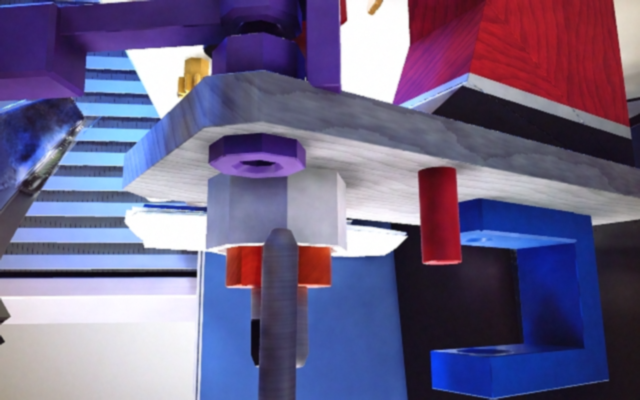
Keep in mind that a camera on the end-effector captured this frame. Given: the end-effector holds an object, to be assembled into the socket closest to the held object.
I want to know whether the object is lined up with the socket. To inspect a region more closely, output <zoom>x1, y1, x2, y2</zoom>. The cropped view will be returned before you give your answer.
<zoom>110, 80, 430, 400</zoom>
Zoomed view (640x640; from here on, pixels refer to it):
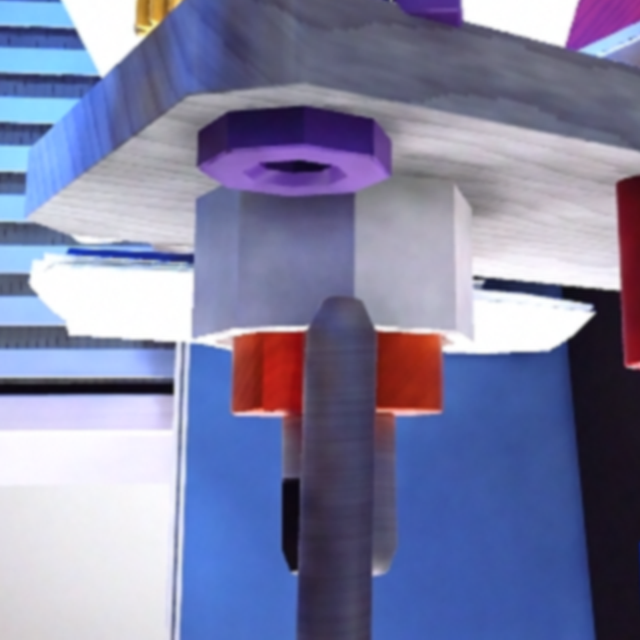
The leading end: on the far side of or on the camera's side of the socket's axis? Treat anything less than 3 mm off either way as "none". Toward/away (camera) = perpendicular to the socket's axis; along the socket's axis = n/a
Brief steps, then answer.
Leading end at x=342, y=298, socket at x=295, y=174
Gap along the axis ≈ 12.5 mm
Pushed straight in, it lands at x=343, y=175
Its miss has a component of 0.5 px away from the camera
Scale that way ≈ 2.54 px/mm
Offset = 0.5 / 2.54 = 0.2 mm
=> none
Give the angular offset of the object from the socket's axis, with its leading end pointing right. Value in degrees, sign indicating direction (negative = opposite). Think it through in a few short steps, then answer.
Leading end at x=342, y=298
30 mm back along its center line: x=334, y=617
If it were straight, that would be at x=340, y=617
The difference has a component of 6.5 px left
At about 10.77 px/mm, that's 6.5 / 10.77 = 0.6 mm
Its back end leans asin(0.6 / 30) = 1° that way, so its leading end points right
=> 1
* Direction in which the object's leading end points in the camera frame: [0.01, -0.98, 0.19]
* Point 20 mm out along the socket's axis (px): x=292, y=374
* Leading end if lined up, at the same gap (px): x=293, y=297
